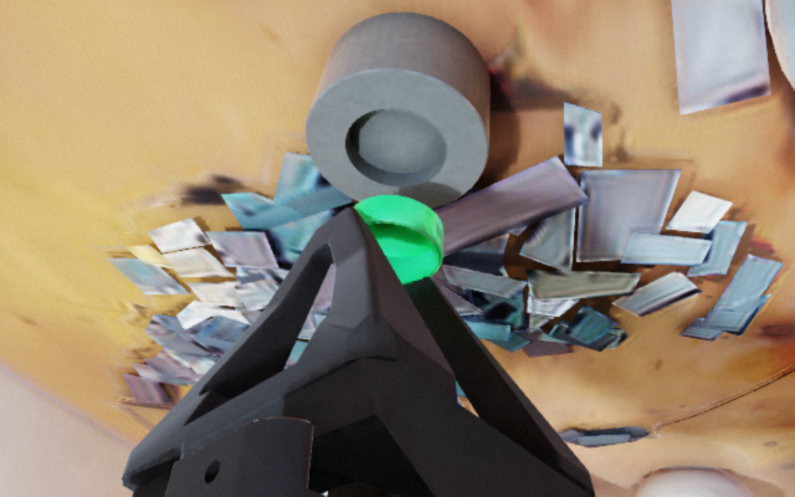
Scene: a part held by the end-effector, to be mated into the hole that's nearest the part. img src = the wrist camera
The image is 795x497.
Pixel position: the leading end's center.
[395, 226]
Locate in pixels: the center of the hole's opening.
[395, 150]
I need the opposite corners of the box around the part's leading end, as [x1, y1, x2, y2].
[346, 192, 443, 256]
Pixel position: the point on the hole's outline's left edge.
[345, 141]
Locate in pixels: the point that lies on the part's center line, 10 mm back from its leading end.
[391, 252]
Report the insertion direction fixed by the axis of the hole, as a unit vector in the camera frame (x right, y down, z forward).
[0.12, -0.78, 0.61]
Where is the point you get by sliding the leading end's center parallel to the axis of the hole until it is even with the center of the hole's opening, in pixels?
[402, 179]
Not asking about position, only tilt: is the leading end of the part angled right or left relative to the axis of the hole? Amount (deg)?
left, 0.1°
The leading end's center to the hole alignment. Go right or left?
left
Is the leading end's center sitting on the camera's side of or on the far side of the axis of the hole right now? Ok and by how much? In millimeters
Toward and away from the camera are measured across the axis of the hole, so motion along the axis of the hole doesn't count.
far side, 11.8 mm
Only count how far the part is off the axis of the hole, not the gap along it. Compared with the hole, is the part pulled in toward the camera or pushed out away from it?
Pushed out
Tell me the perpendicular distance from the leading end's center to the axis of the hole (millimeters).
12.4 mm
